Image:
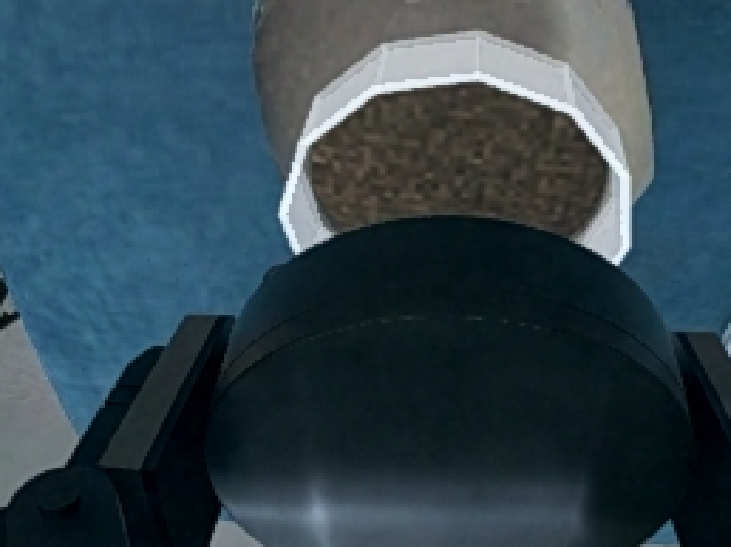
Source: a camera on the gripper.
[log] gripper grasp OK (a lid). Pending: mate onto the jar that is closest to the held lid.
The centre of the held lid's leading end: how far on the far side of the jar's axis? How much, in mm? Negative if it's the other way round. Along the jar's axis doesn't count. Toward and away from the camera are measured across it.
+7.9
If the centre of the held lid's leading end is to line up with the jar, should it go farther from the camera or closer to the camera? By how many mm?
7.9 mm closer
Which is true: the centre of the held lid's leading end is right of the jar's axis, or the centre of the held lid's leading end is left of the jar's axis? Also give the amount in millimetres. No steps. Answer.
0.2 mm left
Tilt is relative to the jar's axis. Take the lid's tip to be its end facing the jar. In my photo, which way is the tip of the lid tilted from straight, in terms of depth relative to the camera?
Away from the camera
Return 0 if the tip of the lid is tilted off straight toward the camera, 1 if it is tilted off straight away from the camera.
1
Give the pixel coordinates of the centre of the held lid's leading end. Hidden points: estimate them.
(450, 397)
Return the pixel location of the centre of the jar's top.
(456, 230)
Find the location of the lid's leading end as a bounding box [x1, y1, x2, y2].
[228, 214, 672, 513]
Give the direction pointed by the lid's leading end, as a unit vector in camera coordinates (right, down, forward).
[-0.02, -0.67, 0.74]
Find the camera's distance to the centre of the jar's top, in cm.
12.1 cm
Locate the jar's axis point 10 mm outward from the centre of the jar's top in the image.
(454, 273)
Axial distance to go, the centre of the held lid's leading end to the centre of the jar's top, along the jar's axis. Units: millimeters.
27.7 mm
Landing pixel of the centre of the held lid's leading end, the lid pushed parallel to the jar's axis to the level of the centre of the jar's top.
(454, 265)
